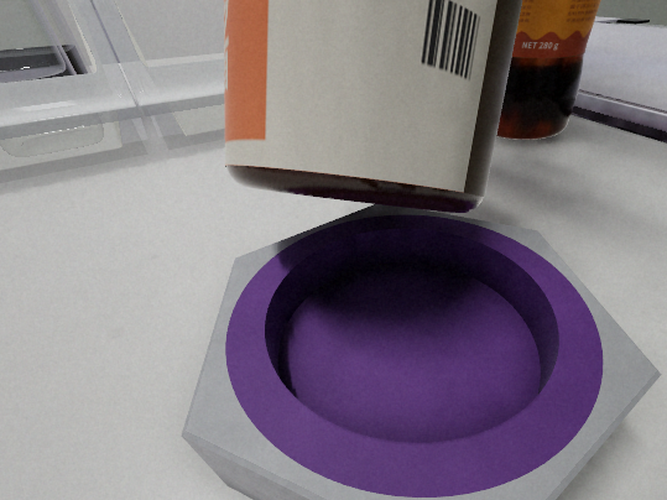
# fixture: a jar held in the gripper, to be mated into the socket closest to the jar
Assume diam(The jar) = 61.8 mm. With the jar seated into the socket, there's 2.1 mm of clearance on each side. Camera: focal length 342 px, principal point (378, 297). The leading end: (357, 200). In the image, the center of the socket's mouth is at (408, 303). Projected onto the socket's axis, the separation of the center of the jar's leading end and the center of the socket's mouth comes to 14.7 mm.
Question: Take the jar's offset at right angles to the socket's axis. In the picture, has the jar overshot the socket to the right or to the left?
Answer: It has overshot to the left.
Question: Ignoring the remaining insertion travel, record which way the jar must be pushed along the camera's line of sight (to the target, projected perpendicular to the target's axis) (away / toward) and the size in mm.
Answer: Toward, 23.0 mm
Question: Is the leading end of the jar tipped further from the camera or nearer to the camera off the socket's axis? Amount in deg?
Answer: 27 degrees nearer
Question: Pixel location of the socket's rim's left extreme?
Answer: (268, 306)
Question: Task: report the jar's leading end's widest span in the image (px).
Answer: 242
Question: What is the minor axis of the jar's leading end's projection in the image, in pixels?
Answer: 3
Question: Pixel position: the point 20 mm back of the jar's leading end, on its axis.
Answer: (365, 114)
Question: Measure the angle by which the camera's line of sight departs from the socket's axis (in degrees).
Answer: 46
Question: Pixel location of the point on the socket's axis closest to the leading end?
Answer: (410, 252)
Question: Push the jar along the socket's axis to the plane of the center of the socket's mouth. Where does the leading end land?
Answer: (360, 248)
